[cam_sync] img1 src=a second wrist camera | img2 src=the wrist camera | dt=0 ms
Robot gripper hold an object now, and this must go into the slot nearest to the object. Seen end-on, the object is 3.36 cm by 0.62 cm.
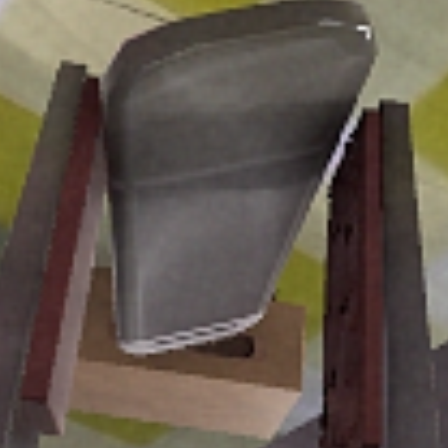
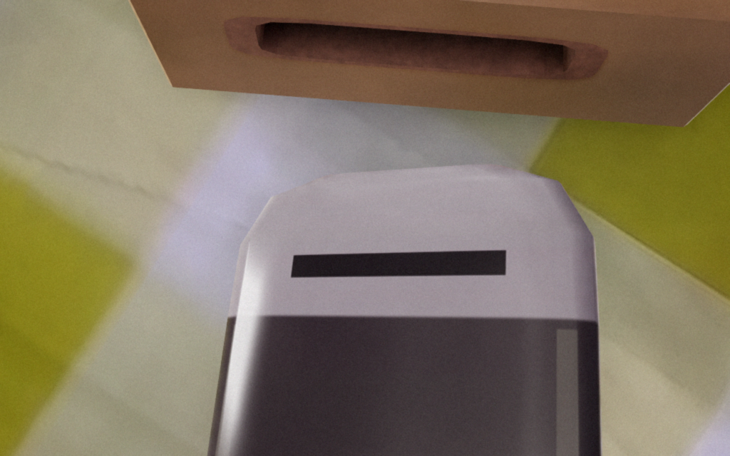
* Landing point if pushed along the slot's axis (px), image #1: (184, 356)
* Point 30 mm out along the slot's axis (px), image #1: (194, 295)
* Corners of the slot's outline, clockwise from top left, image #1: (123, 315), (255, 334), (253, 360), (119, 341)
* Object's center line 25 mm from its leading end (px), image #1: (194, 299)
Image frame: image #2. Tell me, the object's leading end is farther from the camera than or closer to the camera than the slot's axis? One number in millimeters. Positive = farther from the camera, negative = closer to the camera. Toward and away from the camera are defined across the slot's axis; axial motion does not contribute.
-5.0
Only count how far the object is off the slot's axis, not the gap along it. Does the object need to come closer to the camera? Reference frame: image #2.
No.
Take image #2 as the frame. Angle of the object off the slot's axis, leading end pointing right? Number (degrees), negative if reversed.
1
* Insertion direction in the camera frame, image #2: [0.08, -0.95, 0.30]
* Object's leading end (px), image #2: (411, 177)
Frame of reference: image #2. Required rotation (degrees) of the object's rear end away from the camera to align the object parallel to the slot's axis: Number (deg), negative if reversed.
1
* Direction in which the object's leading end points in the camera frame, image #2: [0.09, -0.94, 0.32]
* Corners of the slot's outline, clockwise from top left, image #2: (252, 18), (581, 44), (562, 78), (260, 54)
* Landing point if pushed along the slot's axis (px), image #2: (420, 23)
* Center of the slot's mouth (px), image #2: (414, 49)
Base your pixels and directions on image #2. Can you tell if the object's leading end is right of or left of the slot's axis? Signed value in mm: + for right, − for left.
0.5
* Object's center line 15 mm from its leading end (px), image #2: (400, 333)
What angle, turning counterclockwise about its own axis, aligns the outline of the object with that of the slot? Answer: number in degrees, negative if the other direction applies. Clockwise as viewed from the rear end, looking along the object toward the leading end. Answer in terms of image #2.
-21
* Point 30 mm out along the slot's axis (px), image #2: (396, 321)
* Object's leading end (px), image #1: (187, 335)
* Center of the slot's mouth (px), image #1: (187, 337)
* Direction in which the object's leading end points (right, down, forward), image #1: [-0.03, 0.47, 0.88]
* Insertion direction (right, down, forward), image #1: [-0.03, 0.50, 0.87]
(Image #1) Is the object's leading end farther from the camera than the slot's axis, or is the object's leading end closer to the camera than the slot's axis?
Closer
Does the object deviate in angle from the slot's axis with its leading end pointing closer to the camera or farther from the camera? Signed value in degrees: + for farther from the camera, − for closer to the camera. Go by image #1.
1
